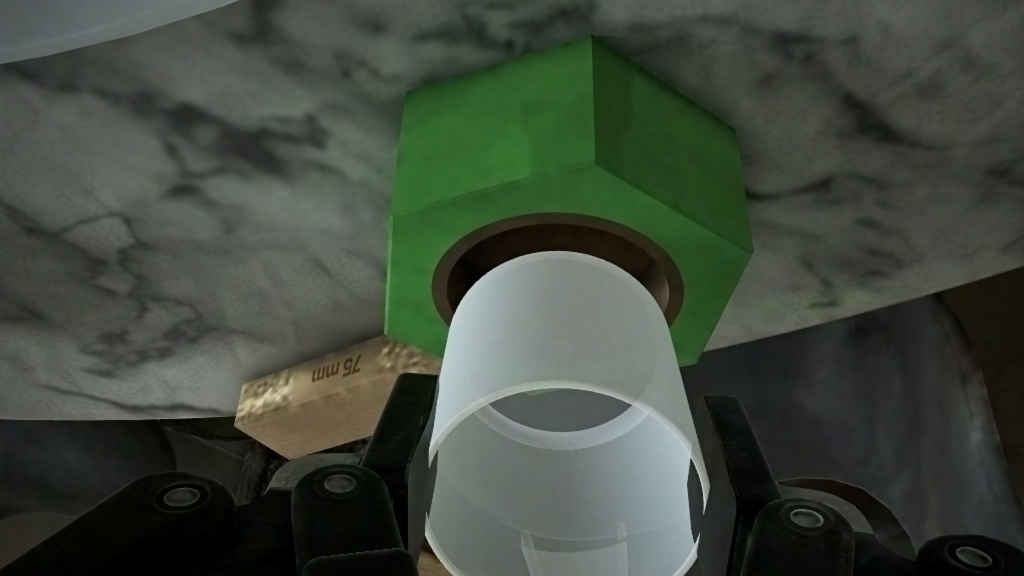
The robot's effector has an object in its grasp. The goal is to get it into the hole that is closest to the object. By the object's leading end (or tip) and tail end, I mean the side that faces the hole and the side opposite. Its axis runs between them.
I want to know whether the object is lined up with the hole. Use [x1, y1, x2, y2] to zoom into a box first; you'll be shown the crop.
[310, 26, 860, 576]
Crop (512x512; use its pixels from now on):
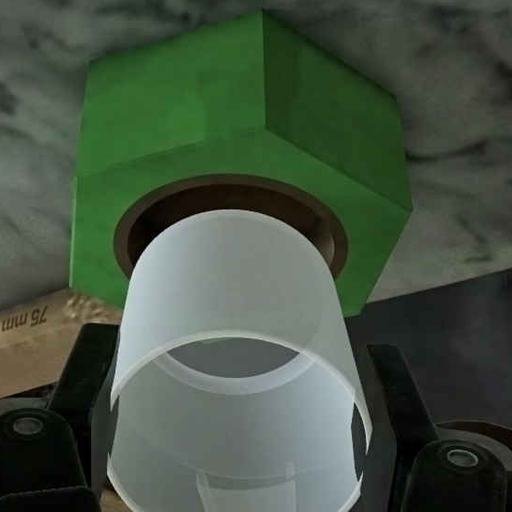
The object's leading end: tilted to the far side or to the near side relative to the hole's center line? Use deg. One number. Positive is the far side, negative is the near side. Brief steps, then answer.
If it were straight, the object would be seen about 57° from end-on
It's seen about 31° from end-on
Its tail end leans 57 - 31 = 26° to the near side, so its leading end points to the far side
Answer: 26
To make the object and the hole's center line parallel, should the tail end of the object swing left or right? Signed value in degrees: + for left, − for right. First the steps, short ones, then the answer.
Leading end at [232, 300]
30 mm back along its center line: [232, 384]
If it were straight, that would be at [232, 429]
The difference has a component of 0.2 px right
At about 5.26 px/mm, that's 0.2 / 5.26 = 0.0 mm
Its tail end leans asin(0.0 / 30) = 0° that way
Answer: 0
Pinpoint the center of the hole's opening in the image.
[230, 252]
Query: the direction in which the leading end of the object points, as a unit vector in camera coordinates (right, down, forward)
[0.04, -0.46, 0.89]
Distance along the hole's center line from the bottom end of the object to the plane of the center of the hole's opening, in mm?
12.8 mm
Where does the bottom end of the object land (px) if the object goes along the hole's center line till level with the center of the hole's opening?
[232, 252]
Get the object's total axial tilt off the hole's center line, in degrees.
26 deg
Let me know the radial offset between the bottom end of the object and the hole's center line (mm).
0.4 mm
